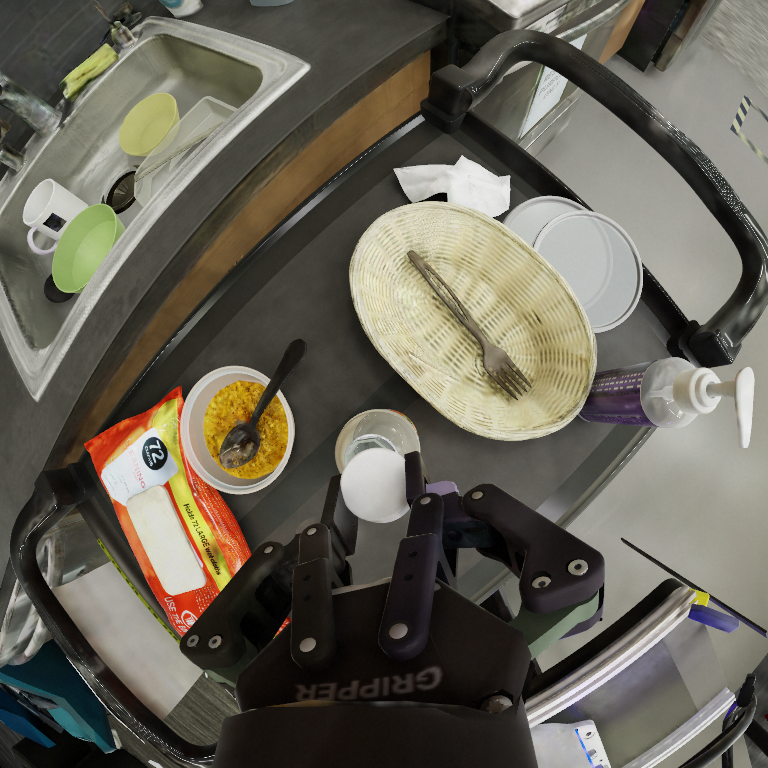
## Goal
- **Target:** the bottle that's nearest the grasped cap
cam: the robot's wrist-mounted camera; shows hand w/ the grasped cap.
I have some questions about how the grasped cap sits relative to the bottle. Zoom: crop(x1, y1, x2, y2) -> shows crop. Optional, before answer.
crop(300, 370, 470, 540)
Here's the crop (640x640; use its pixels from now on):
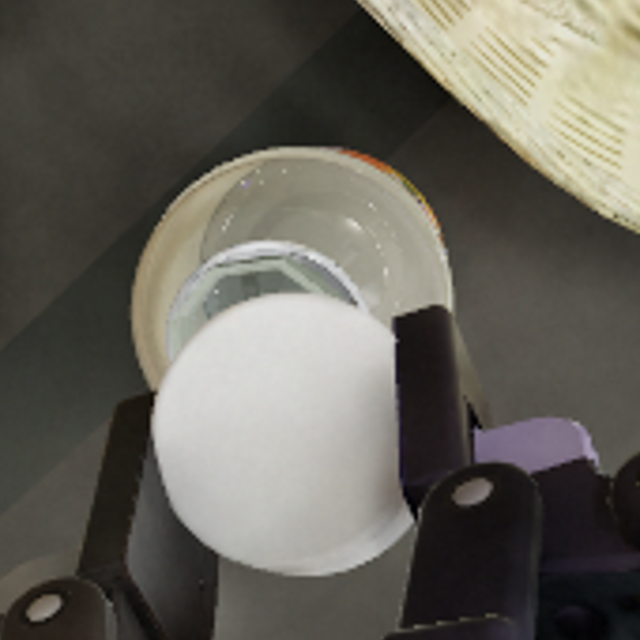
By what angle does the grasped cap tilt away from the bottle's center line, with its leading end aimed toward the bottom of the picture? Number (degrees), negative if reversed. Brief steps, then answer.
Leading end at (307, 442)
10 mm back along its center line: (291, 431)
If it were straight, that would be at (300, 459)
The difference has a component of 26.3 px toward the top of the picture
At about 8.07 px/mm, that's 26.3 / 8.07 = 3.3 mm
Its tail end leans asin(3.3 / 10) = 19° that way, so its leading end points toward the bottom of the picture
So: 19
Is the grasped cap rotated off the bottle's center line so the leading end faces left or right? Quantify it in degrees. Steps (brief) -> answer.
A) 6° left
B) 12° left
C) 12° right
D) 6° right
Leading end at (307, 442)
10 mm back along its center line: (291, 431)
If it were straight, that would be at (300, 459)
The difference has a component of 8.7 px left
At about 8.3 px/mm, that's 8.7 / 8.3 = 1.0 mm
Its tail end leans asin(1.0 / 10) = 6° that way, so its leading end points right
So: D
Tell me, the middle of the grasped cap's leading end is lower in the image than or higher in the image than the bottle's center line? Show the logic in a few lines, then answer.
Leading end at (307, 442), bottle at (257, 349)
Gap along the axis ≈ 40.4 mm
Pushed straight on, it lands at (332, 389)
Its miss has a component of 38.9 px toward the bottom of the picture
Scale that way ≈ 6.39 px/mm
Offset = 38.9 / 6.39 = 6.1 mm
So: Lower
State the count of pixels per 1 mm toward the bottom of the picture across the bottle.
6.4
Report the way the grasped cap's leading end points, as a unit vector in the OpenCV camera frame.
[0.19, 0.38, 0.91]
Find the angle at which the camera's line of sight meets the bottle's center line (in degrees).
11°
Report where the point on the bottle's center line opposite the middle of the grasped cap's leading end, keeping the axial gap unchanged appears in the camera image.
(217, 393)
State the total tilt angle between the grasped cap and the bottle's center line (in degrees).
20°
